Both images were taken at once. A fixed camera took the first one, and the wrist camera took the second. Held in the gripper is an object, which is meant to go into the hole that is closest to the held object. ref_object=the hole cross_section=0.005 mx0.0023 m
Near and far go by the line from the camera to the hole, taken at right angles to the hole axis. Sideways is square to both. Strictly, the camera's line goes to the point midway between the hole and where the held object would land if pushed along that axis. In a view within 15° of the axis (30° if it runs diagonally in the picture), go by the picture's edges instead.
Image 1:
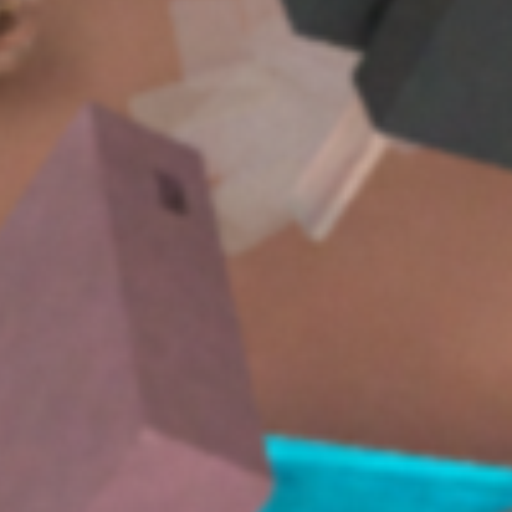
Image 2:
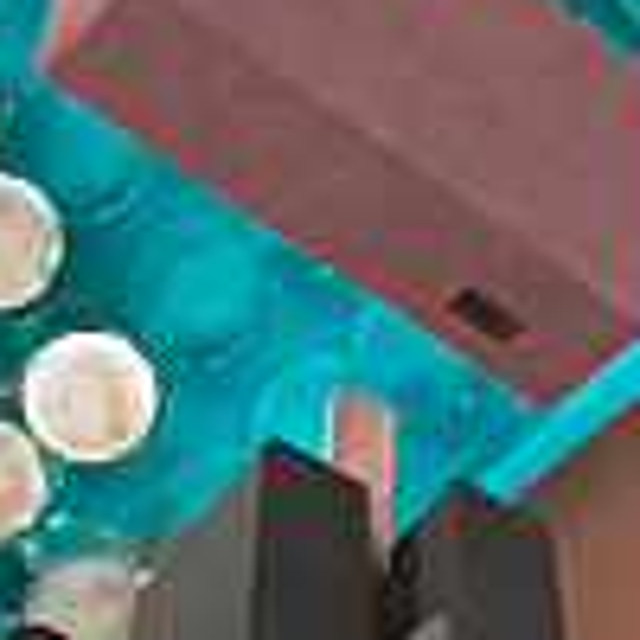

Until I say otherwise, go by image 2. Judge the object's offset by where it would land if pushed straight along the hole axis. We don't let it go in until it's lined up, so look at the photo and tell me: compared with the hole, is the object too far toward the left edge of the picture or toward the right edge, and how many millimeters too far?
Toward the left edge, 7.5 mm

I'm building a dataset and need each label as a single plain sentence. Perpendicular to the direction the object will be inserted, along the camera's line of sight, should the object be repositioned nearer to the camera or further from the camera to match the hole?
It should be repositioned nearer to the camera.

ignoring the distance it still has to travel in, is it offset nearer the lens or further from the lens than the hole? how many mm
further from the lens, 4.8 mm
